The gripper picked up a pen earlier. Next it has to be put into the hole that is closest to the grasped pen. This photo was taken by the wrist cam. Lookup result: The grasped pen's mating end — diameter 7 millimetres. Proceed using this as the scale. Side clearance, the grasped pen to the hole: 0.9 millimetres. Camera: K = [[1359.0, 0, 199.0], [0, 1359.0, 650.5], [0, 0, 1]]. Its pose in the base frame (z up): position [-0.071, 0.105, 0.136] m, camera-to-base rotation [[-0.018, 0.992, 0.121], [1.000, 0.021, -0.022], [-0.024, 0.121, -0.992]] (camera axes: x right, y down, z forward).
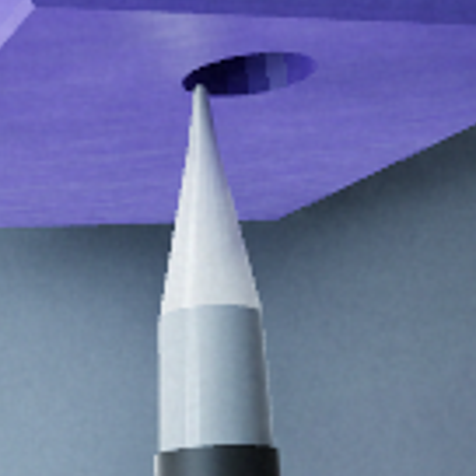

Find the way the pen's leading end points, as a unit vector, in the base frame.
[-0.99, -0.07, -0.10]

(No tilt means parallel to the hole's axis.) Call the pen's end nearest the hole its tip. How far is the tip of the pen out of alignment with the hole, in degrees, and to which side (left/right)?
4 degrees, right

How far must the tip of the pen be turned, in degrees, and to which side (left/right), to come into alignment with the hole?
4 degrees, left

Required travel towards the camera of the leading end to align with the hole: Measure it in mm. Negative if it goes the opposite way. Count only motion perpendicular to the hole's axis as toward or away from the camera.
+0.1

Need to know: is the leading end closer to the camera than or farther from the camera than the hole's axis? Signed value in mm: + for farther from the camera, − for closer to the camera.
+0.1

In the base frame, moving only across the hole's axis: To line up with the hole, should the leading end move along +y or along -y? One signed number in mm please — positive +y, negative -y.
+3.2

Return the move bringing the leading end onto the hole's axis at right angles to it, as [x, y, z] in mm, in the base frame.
[-0.4, 3.2, 0.2]

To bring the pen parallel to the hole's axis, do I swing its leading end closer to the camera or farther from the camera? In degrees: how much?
6 deg closer

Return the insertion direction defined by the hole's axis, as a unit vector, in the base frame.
[-0.99, -0.14, 0.00]
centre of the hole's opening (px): (249, 75)
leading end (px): (200, 87)
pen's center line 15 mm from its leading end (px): (211, 316)
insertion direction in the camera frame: [-0.12, -0.99, -0.12]
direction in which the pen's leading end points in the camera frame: [-0.04, -1.00, -0.02]
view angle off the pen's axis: 68 deg

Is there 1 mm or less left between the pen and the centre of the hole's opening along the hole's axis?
yes
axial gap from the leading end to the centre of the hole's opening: 0.3 mm
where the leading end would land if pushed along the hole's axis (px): (200, 82)
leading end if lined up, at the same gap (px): (250, 80)
